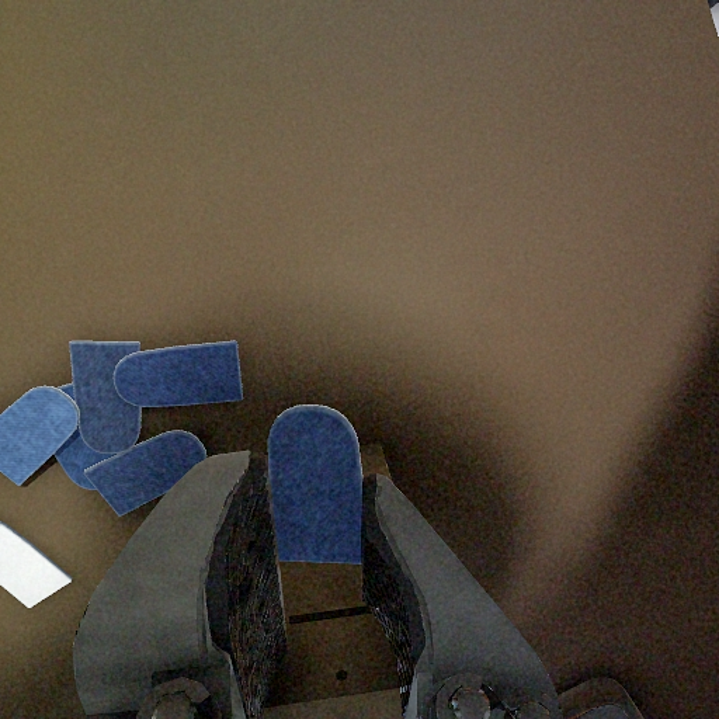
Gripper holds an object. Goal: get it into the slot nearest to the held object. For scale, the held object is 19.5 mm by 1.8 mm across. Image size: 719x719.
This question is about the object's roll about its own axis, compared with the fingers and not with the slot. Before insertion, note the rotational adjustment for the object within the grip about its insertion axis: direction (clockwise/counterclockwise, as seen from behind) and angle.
Counterclockwise, 11.0°
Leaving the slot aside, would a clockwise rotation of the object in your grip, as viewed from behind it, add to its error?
Yes
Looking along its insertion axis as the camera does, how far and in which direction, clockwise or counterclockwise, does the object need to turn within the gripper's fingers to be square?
It needs to turn 11.0° counterclockwise in the fingers.
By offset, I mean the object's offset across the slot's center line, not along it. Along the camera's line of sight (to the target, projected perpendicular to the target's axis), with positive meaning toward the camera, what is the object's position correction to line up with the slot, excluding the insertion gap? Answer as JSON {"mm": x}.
{"mm": -2}
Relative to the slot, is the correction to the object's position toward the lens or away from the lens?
Away from the lens
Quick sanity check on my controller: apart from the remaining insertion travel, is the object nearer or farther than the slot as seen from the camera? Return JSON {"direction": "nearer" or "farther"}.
{"direction": "nearer"}
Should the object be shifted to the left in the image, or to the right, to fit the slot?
It should be shifted to the right.
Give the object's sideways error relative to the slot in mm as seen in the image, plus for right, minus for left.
-2 mm
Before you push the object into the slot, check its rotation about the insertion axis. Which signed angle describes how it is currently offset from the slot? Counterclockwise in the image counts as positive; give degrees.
-13.4°
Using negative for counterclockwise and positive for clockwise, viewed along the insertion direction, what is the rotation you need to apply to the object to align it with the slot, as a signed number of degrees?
-13.4°
